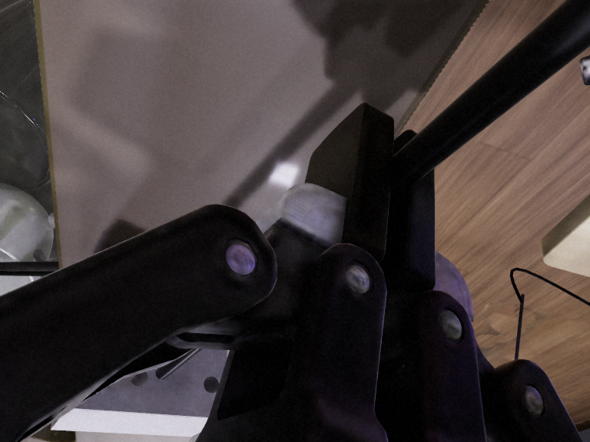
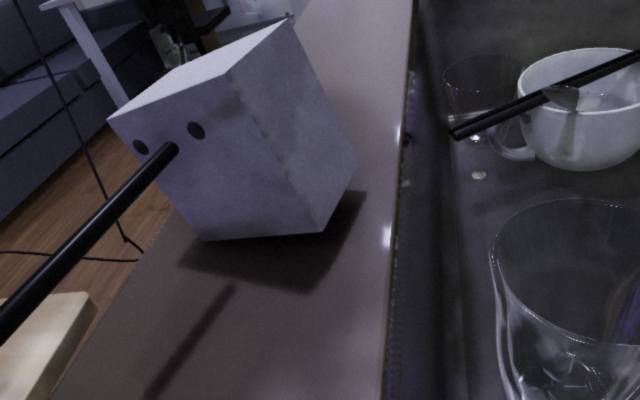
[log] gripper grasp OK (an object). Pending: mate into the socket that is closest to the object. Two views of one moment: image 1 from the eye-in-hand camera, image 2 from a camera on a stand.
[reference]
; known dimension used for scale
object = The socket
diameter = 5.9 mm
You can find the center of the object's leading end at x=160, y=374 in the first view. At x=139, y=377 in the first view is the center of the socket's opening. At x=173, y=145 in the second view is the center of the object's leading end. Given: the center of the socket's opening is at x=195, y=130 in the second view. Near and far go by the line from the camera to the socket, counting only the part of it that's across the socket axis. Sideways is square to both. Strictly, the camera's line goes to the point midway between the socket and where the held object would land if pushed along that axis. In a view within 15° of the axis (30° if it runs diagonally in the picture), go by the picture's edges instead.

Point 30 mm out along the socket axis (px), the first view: x=167, y=351
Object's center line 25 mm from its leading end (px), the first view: x=192, y=347
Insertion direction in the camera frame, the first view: [-0.50, 0.48, 0.72]
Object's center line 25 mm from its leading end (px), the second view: x=111, y=210
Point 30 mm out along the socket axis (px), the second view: x=121, y=201
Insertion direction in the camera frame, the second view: [0.38, -0.65, 0.66]
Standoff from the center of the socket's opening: 5 mm
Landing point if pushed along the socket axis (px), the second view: x=183, y=136
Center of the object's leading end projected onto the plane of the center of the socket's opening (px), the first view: x=156, y=377
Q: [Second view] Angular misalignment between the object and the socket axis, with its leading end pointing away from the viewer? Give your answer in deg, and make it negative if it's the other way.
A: -5
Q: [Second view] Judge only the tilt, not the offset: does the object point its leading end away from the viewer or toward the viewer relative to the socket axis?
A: Toward
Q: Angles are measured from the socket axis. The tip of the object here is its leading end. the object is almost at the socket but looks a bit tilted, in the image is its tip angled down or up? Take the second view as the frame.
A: its tip is angled up.
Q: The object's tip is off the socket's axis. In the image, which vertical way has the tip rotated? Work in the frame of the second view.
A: Up
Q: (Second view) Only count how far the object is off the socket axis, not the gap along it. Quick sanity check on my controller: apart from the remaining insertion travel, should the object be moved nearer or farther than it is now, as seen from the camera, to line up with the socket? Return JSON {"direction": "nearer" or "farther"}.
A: {"direction": "nearer"}
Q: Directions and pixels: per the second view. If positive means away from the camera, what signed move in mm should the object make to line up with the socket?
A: -6 mm
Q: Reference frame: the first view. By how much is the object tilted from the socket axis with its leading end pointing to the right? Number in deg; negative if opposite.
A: -4
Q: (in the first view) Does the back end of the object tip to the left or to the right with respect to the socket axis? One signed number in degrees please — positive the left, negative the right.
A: -4
